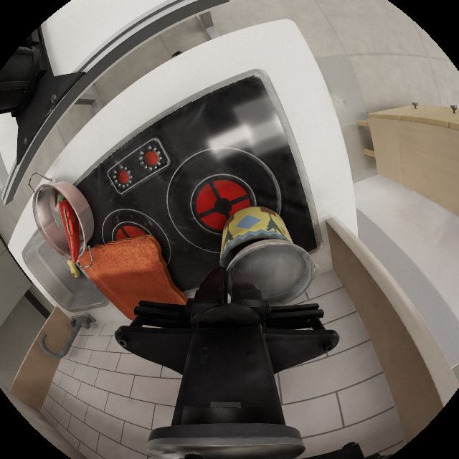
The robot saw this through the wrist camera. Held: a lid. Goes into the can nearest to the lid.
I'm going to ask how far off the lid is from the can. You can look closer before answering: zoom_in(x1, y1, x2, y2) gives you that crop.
zoom_in(180, 180, 350, 350)
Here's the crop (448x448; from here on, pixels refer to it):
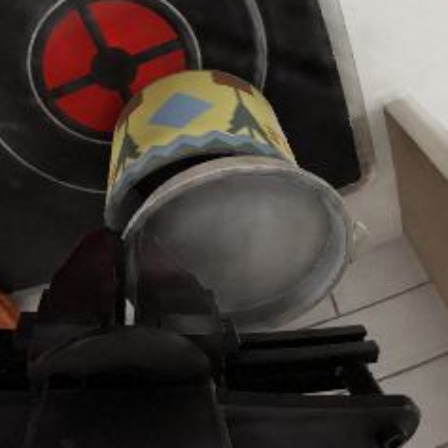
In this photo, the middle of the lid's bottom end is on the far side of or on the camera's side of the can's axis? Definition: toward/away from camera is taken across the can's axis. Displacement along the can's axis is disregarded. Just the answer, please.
Camera's side
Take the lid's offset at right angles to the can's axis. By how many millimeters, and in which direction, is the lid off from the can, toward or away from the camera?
2.9 mm toward the camera
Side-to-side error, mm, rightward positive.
6.3 mm
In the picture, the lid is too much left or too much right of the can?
Too much right
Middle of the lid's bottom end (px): (233, 242)
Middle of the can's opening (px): (210, 239)
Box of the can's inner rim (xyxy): [110, 154, 308, 304]
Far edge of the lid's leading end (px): (242, 306)
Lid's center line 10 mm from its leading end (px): (239, 267)
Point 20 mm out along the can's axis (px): (217, 289)
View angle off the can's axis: 43°
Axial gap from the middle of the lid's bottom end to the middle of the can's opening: 6.1 mm
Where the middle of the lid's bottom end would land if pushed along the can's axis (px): (230, 228)
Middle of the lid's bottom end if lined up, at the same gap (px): (212, 253)
